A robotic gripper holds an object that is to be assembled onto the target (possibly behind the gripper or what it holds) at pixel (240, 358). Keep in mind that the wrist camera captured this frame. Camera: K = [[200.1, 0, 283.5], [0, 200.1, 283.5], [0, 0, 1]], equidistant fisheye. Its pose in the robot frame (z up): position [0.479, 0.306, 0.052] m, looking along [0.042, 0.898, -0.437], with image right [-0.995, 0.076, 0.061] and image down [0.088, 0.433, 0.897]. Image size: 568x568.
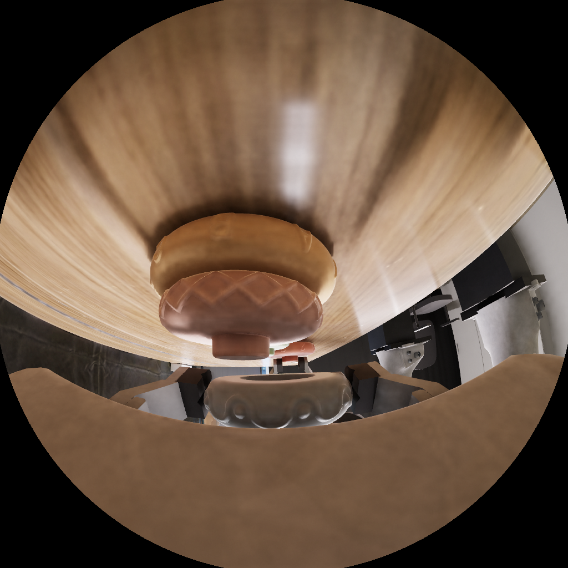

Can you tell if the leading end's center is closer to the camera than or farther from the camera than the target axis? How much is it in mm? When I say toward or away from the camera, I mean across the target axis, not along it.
Can't tell exactly from this view: probably between 11.0 mm closer and 5.0 mm farther. I'd look again from closer, or from another side.

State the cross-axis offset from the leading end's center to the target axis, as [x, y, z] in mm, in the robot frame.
[16.2, 1.1, 0.0]

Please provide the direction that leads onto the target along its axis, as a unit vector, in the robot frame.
[0.00, 0.00, -1.00]

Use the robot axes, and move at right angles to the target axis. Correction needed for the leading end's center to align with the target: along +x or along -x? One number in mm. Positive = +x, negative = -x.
16.2

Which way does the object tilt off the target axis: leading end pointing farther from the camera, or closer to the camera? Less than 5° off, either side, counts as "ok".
ok

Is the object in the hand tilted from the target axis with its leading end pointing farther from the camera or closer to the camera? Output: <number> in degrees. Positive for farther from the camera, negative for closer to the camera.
-4

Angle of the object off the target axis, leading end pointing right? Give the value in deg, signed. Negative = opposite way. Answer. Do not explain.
0

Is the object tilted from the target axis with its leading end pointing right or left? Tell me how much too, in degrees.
0°

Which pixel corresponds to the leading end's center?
(277, 377)

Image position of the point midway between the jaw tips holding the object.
(278, 382)

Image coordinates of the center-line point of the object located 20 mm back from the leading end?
(279, 420)

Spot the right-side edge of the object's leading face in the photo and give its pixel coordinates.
(338, 371)

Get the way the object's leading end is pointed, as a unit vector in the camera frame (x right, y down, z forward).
[-0.05, -0.93, 0.38]

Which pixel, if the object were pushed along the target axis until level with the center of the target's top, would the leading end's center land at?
(276, 356)
